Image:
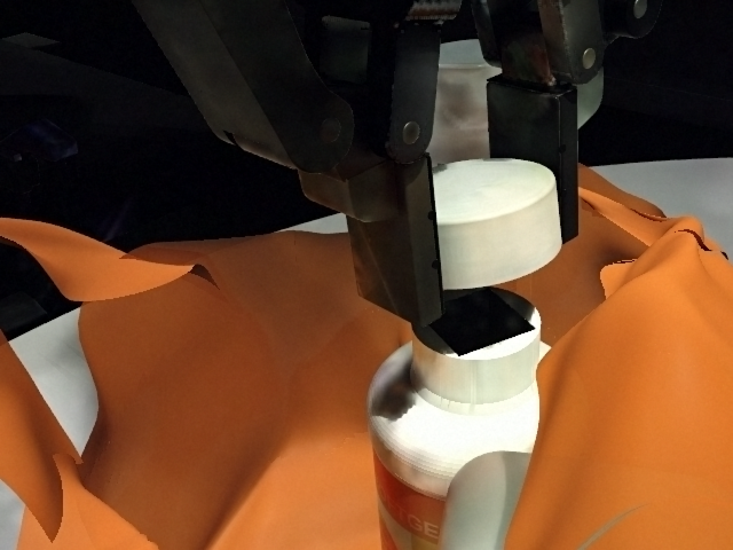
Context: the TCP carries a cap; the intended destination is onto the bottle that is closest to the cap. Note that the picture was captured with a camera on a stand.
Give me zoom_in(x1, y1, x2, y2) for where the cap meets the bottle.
zoom_in(360, 150, 650, 440)
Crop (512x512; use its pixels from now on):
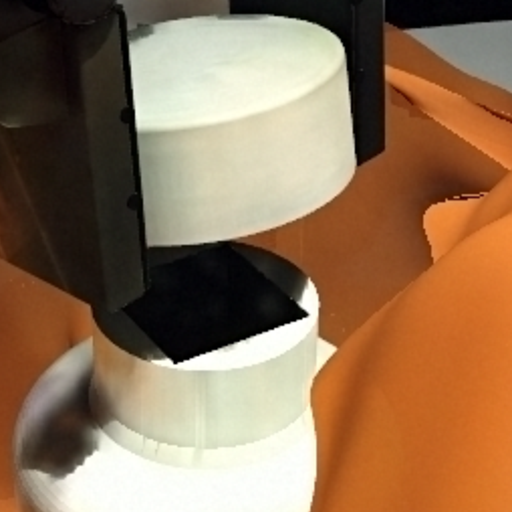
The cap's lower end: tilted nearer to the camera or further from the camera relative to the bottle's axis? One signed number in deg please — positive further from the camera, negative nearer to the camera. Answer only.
-7.1
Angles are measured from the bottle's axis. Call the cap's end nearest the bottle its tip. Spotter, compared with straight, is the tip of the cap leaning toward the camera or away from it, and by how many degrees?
Toward the camera, 7.1°
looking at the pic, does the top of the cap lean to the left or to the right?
left
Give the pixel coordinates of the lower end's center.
(201, 176)
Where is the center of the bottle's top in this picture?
(203, 300)
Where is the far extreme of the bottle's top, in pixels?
(203, 238)
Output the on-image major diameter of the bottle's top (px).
227
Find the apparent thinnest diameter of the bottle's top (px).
130
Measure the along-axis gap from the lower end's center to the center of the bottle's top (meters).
0.0194
